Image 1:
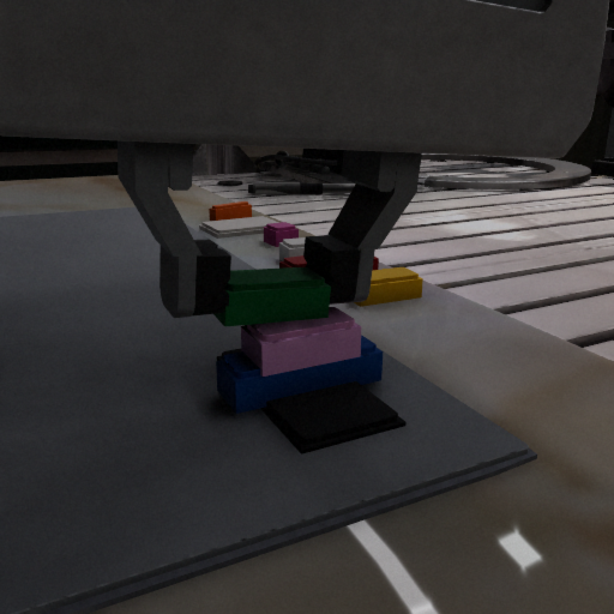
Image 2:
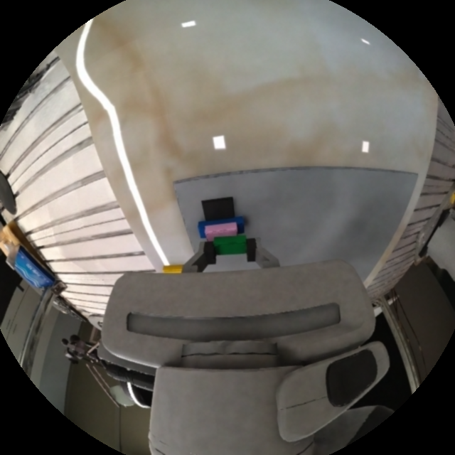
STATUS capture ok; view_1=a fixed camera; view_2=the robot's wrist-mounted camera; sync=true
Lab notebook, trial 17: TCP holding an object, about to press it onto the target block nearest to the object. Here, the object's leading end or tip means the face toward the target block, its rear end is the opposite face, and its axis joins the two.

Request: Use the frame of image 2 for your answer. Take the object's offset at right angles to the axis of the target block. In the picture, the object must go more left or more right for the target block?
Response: More left

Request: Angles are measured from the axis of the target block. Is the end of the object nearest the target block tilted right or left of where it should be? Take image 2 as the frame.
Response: right

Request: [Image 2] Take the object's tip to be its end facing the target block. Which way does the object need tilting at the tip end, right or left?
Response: Left

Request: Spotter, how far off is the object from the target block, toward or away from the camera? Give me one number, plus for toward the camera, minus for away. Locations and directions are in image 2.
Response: -6.0 mm

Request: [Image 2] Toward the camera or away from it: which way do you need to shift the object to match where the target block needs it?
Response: Toward
